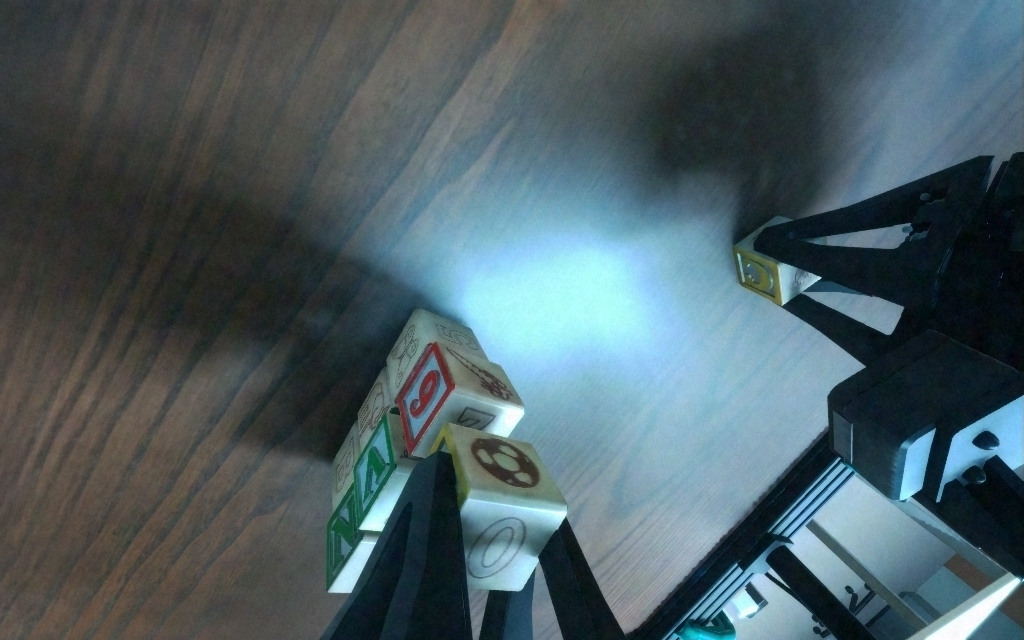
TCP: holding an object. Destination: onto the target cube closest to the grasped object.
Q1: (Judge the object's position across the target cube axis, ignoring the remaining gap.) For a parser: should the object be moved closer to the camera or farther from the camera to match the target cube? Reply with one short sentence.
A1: It should be moved closer to the camera.

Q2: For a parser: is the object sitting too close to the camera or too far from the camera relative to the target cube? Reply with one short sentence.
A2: It is too far from the camera.

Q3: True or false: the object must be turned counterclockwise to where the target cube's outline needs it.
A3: False

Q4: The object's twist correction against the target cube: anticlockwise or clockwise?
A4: The twist correction is clockwise.

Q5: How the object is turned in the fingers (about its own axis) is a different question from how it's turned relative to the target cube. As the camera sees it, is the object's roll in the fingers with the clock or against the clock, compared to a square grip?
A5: against the clock

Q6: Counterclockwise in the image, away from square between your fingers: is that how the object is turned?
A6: Yes

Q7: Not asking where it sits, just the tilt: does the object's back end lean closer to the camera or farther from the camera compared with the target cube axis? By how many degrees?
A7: closer, 7°

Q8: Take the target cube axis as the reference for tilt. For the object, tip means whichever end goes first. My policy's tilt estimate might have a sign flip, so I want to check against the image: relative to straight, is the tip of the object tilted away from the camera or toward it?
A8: The tip is tilted away from the camera.

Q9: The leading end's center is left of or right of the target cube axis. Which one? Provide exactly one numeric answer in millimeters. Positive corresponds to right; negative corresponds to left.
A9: -4.4

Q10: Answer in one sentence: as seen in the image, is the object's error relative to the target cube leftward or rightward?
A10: Its error is leftward.
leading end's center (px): (468, 470)
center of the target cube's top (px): (470, 433)
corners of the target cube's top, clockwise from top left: (453, 387), (527, 411), (484, 472), (408, 457)
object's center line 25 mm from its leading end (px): (491, 532)
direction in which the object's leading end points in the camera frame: [-0.33, -0.35, 0.88]
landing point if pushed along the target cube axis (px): (460, 445)
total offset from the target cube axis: 5.5 mm
